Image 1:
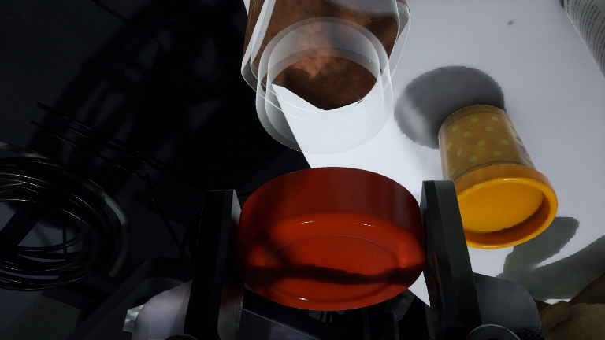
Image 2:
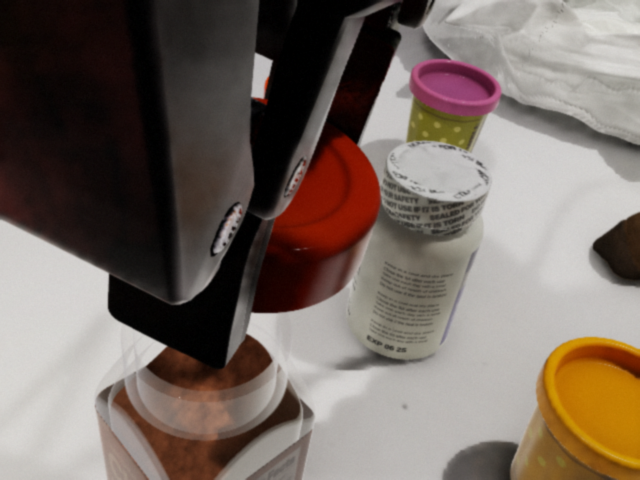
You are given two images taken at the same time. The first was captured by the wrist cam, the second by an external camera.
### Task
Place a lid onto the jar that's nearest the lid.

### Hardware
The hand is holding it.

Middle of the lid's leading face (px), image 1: x=329, y=221
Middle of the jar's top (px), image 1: x=324, y=105
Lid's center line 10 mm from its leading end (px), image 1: x=330, y=257
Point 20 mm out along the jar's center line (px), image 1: x=326, y=155
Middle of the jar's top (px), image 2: x=208, y=329
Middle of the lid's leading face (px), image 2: x=250, y=221
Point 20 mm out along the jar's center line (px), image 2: x=210, y=265
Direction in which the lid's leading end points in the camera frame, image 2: [-0.23, 0.70, 0.68]
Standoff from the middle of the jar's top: 35.1 mm
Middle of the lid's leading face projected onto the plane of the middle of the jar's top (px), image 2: x=241, y=341
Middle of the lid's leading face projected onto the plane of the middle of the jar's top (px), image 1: x=326, y=127
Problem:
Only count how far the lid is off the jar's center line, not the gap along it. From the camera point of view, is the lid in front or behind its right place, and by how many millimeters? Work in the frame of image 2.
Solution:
In front, 3.3 mm
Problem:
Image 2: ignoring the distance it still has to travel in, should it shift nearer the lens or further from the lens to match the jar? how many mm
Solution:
further from the lens, 3.3 mm
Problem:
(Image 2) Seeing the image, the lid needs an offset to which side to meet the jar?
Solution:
The left
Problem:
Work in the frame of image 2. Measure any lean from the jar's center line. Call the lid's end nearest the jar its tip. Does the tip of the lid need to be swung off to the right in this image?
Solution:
Yes.
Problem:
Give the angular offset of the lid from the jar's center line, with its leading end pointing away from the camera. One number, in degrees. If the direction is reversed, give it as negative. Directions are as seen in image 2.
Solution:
3
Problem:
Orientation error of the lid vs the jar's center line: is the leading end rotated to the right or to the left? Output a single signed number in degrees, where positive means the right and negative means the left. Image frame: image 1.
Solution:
0
